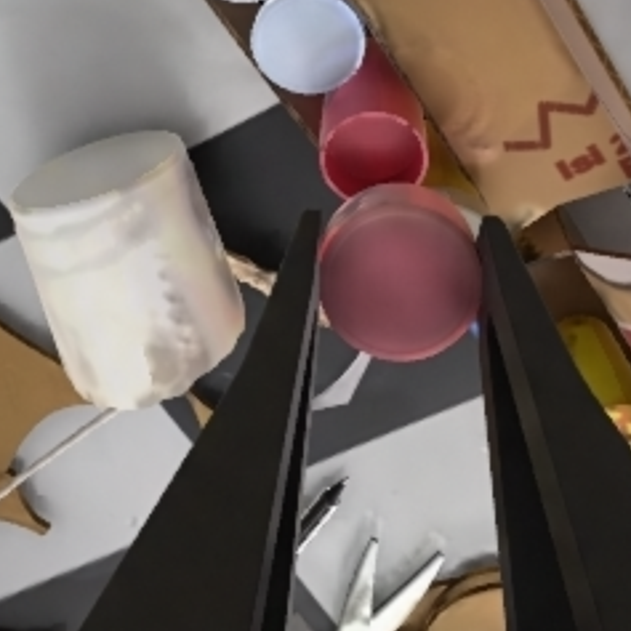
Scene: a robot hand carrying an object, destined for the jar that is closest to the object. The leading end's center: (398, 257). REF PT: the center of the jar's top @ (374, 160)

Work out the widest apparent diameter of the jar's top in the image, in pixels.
108 px

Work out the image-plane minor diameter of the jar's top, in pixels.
94 px

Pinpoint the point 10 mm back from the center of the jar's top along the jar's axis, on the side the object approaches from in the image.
(375, 186)

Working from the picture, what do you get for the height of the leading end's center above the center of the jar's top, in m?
0.0282 m

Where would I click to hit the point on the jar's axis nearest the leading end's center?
(377, 242)

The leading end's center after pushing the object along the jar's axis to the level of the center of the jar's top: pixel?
(391, 173)

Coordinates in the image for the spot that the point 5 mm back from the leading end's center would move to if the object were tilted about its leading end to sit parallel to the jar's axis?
(399, 276)

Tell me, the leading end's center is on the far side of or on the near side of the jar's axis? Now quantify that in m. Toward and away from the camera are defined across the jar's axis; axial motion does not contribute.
far side, 0.0037 m

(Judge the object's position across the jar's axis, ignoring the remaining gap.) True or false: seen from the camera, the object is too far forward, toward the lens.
False

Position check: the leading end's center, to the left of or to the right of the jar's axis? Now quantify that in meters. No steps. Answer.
right, 0.0039 m

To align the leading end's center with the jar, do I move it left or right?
left

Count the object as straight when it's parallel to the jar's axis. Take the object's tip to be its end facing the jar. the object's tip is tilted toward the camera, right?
no

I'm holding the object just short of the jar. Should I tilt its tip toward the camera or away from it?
Toward the camera.
